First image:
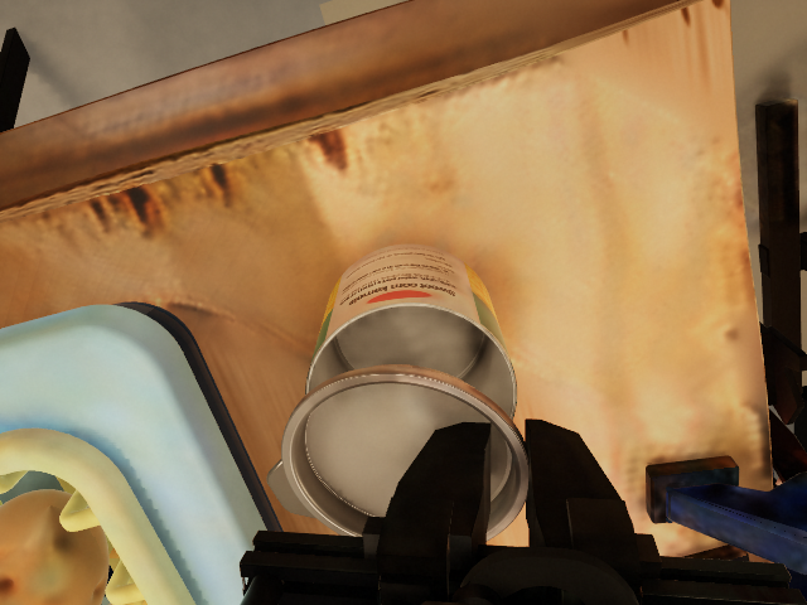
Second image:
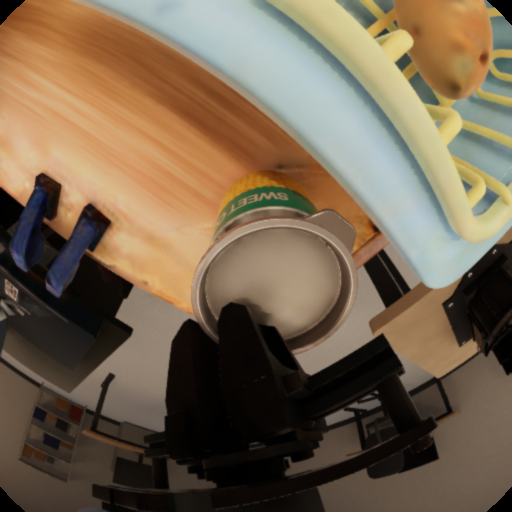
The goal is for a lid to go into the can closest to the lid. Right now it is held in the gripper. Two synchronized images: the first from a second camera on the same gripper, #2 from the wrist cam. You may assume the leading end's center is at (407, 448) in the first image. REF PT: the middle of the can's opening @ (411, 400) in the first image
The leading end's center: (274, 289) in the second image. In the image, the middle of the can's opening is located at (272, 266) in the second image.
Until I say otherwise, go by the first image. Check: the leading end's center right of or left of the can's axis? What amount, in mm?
left, 1 mm

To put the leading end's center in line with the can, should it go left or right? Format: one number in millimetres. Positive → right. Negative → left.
1

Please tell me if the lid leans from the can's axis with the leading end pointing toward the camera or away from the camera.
toward

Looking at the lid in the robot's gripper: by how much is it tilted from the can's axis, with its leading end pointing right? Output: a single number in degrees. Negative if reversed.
8

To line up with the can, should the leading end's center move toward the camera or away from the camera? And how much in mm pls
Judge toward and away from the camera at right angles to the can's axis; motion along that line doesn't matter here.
toward, 3 mm

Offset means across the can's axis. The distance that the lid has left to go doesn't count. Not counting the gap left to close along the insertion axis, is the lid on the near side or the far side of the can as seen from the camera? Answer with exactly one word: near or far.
far
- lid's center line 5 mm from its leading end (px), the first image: (404, 462)
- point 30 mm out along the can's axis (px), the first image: (412, 464)
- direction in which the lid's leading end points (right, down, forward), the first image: [0.14, -0.51, 0.85]
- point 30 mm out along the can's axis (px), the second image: (278, 318)
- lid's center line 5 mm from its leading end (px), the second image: (276, 296)
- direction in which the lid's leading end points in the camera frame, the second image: [-0.06, -0.42, 0.91]
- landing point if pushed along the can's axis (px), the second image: (271, 260)
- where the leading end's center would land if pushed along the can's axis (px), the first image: (407, 410)

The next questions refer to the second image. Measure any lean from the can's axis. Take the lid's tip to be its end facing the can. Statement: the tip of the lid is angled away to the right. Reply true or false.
false
